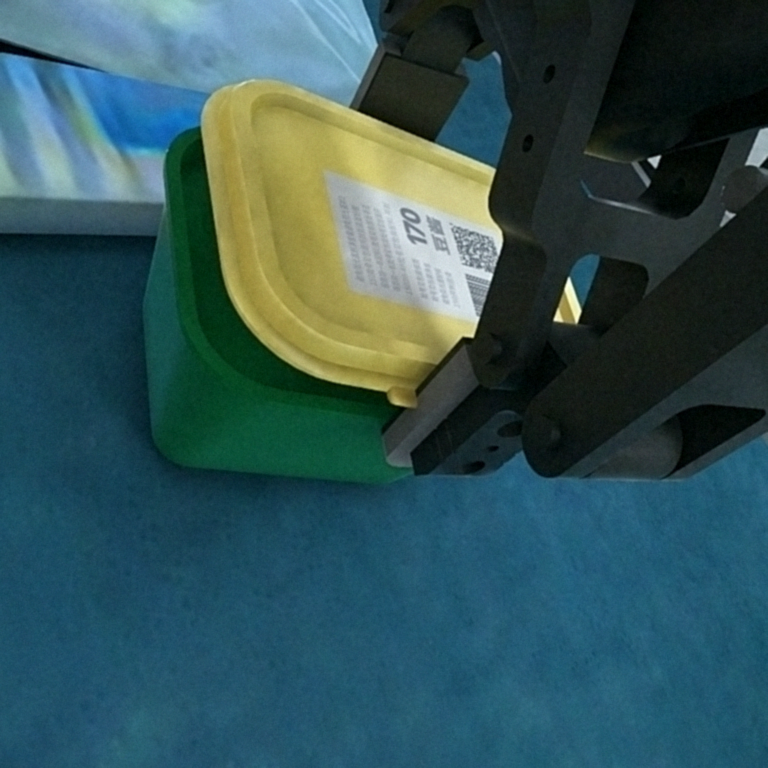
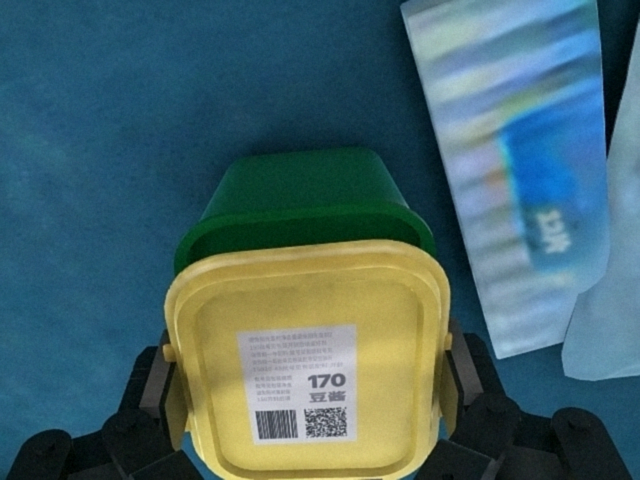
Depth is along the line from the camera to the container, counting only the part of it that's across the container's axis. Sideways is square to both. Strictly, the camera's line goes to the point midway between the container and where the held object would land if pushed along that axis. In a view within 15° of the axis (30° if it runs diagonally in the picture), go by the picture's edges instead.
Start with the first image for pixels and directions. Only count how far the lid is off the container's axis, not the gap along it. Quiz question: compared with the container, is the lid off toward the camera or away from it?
Away from it

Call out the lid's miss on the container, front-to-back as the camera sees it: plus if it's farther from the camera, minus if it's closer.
+3.1 mm

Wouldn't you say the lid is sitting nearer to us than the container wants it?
No

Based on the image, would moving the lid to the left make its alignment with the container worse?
No
